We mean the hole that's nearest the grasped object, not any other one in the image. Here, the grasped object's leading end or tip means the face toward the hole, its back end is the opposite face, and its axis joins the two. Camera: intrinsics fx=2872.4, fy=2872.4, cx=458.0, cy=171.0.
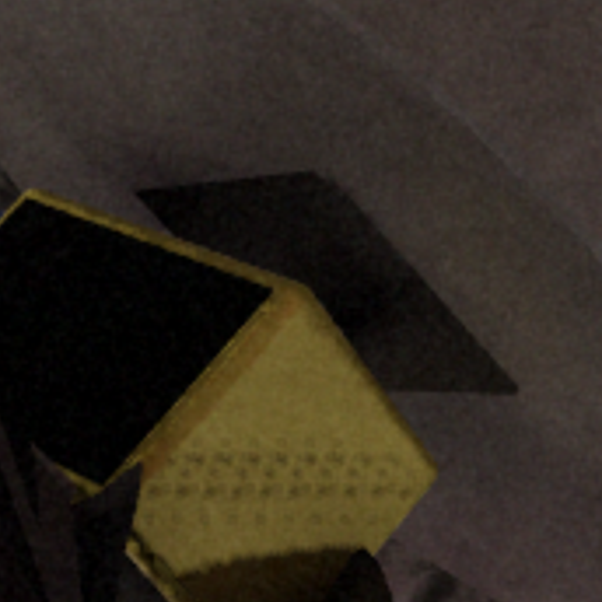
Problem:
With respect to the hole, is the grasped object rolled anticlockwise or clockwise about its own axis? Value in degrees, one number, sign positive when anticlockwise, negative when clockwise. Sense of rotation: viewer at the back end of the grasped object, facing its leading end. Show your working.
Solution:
Across its leading end, its midline runs from (164,225) to (306,411)
Matched to the hole, that would run from (141,220) to (331,417)
So it's rolled about 19° clockwise
Answer: -19

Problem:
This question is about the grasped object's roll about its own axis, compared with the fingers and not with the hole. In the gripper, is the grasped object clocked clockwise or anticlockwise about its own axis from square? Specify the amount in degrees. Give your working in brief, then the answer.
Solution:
Across its leading end, its midline runs from (164,225) to (306,411)
Square in the fingers, that would run from (152,221) to (320,415)
So it's rolled about 10° clockwise
Answer: Clockwise, 10°

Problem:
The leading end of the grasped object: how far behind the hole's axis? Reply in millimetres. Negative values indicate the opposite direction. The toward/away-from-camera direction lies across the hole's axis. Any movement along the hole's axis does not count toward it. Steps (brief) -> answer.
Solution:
Leading end at (237,320), hole at (318,287)
Gap along the axis ≈ 7.0 mm
Pushed straight in, it lands at (297,254)
Its miss has a component of 11.1 px toward the viewer
Scale that way ≈ 4.25 px/mm
Offset = 11.1 / 4.25 = 2.6 mm
Answer: -2.6

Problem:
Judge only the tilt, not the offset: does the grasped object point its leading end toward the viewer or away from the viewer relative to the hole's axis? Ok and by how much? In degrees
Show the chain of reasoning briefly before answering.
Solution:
If it were straight, the grasped object would be seen about 73° from end-on
It's seen about 74° from end-on
Its back end leans 74 - 73 = 1° away from the viewer, so its leading end points toward the viewer
Answer: Toward, 1°

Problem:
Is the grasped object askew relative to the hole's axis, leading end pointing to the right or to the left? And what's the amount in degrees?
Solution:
Left, 1°

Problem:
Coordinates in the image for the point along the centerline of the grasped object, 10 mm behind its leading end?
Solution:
(150,420)

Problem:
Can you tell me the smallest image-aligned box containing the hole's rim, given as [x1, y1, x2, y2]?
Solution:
[132, 168, 526, 395]

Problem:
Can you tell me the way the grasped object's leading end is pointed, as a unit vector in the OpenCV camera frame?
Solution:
[0.61, -0.71, 0.35]

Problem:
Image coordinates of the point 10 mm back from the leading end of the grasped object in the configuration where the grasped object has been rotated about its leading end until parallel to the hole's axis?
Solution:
(149,418)
